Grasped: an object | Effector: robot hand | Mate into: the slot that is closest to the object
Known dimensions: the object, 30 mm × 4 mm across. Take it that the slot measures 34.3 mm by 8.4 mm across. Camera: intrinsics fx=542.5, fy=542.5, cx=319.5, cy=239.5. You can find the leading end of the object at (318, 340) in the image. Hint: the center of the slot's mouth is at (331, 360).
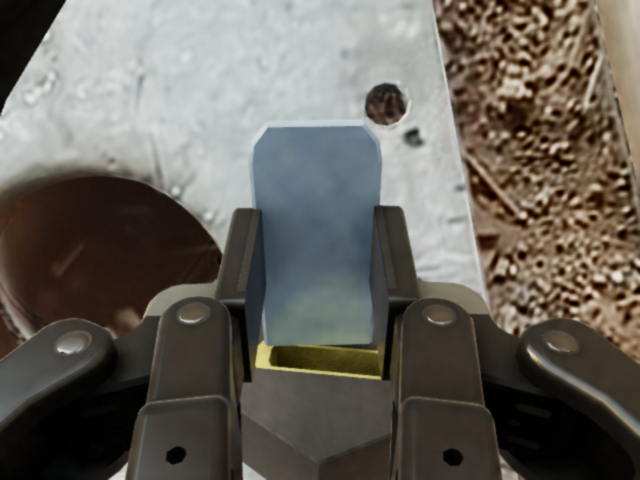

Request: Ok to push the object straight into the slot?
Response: Not yet. Tilt the object's back end 2° to the near side, pivoting on its leading end. Twist it 7° clockwise, as seen from its back end. Move the object 4 mm right and 4 mm to the near side. Then guide it straight in.
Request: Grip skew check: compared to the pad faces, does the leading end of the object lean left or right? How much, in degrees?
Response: 1° right
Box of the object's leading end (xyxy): [264, 334, 372, 345]
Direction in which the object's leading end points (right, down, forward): [0.01, 0.85, 0.53]
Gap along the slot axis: 3 mm
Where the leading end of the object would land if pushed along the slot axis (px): (318, 348)
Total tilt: 3°
